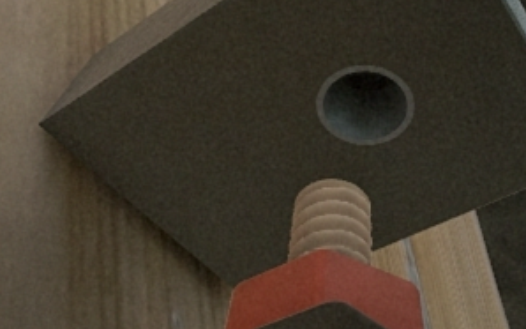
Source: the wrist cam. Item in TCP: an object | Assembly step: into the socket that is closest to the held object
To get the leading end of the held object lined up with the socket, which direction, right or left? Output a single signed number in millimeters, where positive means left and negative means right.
-4.4

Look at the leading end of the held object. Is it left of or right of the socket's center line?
Left

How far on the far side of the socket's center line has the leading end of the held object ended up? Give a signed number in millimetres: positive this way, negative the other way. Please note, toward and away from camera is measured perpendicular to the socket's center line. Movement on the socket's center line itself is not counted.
-4.3

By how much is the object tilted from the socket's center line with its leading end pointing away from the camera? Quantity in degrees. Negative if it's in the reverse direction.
3

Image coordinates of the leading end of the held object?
(332, 204)

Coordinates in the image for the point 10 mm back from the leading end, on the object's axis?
(330, 251)

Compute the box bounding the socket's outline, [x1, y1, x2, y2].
[323, 71, 407, 139]

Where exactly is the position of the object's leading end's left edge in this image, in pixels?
(294, 202)

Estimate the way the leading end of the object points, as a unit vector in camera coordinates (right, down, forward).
[0.01, -0.53, 0.85]

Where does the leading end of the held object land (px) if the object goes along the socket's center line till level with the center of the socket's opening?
(345, 88)
